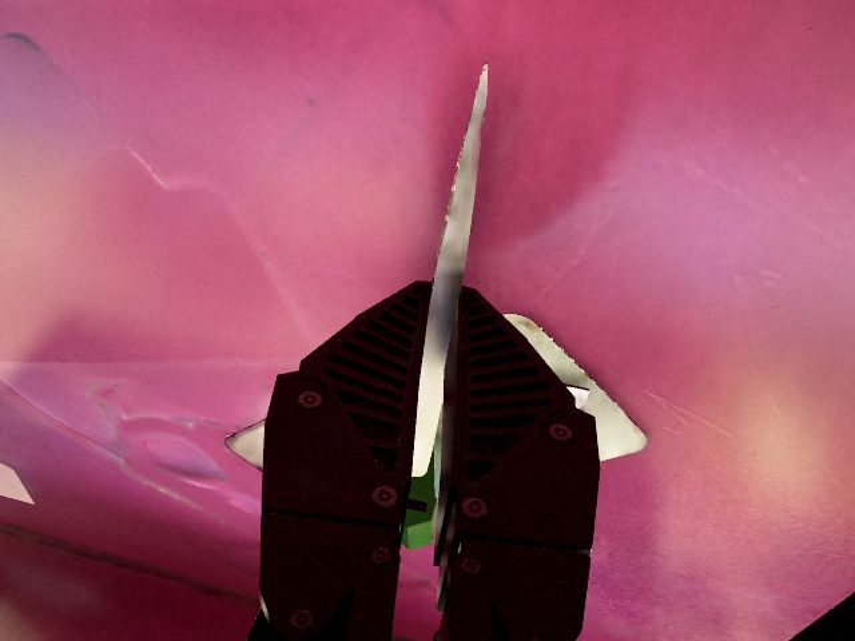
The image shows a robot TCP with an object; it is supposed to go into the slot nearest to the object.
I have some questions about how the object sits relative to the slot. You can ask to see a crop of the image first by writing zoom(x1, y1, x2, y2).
zoom(340, 400, 480, 540)
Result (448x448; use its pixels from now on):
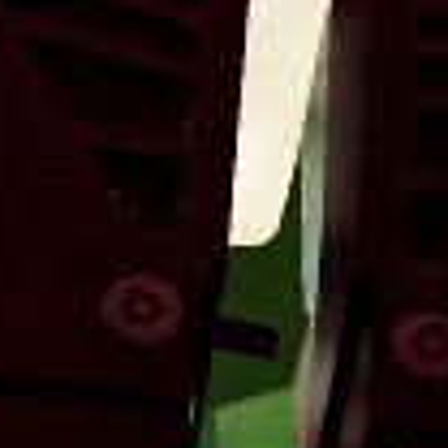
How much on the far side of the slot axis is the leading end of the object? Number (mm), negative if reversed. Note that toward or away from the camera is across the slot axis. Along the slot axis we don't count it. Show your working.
Leading end at (237, 237), slot at (234, 335)
Gap along the axis ≈ 16.0 mm
Pushed straight in, it lands at (242, 316)
Its miss has a component of 19.1 px further from the camera
Scale that way ≈ 8.64 px/mm
Offset = 19.1 / 8.64 = 2.2 mm
Final answer: 2.2
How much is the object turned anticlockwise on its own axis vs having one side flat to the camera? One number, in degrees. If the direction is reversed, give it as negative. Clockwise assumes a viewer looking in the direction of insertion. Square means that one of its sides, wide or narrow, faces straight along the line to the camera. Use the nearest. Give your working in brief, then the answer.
Across its leading end, its midline runs from (207, 236) to (267, 238)
Square to the camera, that would run from (207, 231) to (267, 242)
So it's rolled about 10° anticlockwise
Final answer: 10
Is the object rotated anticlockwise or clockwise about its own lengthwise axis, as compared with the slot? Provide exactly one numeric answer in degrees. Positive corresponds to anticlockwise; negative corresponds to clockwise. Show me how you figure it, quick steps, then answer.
Across its leading end, its midline runs from (207, 236) to (267, 238)
Matched to the slot, that would run from (208, 229) to (266, 245)
So it's rolled about 15° anticlockwise
Final answer: 15
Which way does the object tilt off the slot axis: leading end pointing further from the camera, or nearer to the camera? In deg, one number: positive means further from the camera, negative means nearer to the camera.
-4
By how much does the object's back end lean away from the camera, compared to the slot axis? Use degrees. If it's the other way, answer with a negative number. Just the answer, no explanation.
4
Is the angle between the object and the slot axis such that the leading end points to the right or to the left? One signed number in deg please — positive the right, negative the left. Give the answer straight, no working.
-8
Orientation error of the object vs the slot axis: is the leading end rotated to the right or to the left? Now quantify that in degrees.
left, 8°
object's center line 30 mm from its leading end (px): (271, 45)
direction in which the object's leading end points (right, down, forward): [-0.12, 0.73, 0.68]
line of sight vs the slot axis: 28°
